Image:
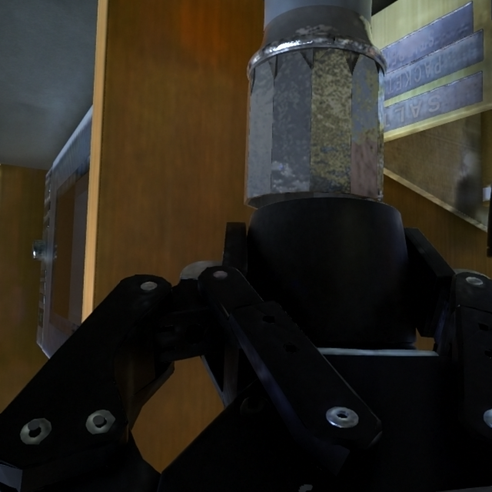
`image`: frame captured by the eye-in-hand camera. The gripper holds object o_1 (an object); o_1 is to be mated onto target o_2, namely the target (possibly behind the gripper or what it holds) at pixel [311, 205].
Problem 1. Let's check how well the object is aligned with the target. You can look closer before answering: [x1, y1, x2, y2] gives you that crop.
[202, 130, 492, 420]
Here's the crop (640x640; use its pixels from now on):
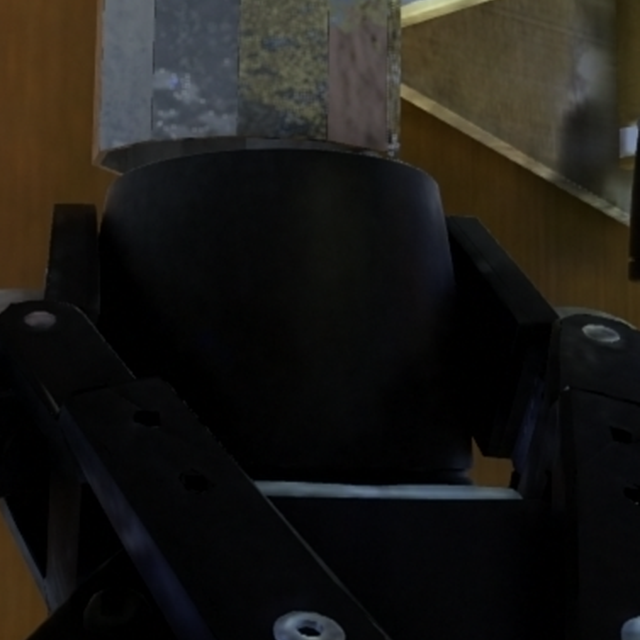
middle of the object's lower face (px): (268, 191)
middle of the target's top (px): (242, 166)
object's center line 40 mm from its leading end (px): (269, 449)
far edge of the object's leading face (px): (266, 224)
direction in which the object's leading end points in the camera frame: [0.02, -0.98, 0.17]
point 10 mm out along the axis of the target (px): (241, 226)
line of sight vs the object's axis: 76°
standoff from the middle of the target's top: 5.2 mm
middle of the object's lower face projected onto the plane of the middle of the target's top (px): (268, 158)
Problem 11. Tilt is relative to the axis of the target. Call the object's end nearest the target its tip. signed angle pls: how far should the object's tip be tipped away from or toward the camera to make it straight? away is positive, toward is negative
-5°
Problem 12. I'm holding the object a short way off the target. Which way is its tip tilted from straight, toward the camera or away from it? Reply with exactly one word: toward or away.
away
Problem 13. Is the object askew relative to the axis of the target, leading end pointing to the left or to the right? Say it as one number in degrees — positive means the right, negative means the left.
-1
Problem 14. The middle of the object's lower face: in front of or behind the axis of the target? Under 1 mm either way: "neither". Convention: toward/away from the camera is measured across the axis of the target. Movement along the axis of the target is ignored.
in front
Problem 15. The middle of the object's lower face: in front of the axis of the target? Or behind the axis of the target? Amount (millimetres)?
in front, 7.4 mm
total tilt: 5°
